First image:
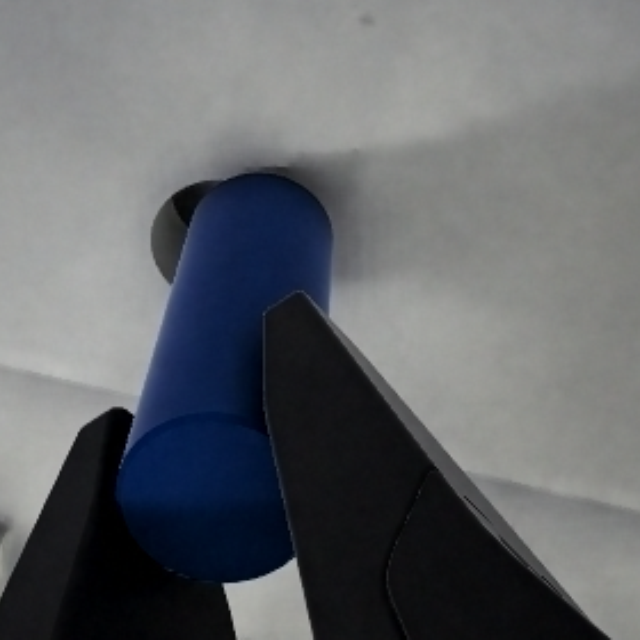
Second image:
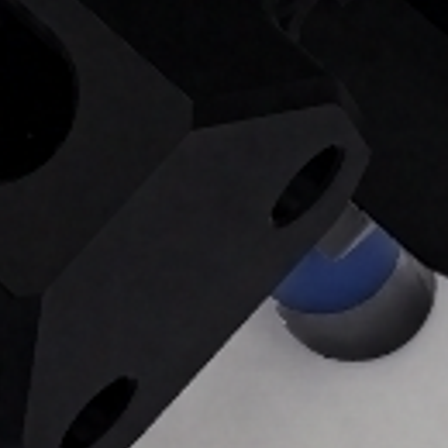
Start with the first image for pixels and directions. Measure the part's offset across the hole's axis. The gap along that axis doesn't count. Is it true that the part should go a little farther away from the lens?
Yes
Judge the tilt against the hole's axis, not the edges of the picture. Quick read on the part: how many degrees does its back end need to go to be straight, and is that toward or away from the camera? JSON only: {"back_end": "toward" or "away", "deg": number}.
{"back_end": "away", "deg": 4.7}
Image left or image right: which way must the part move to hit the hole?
Image left
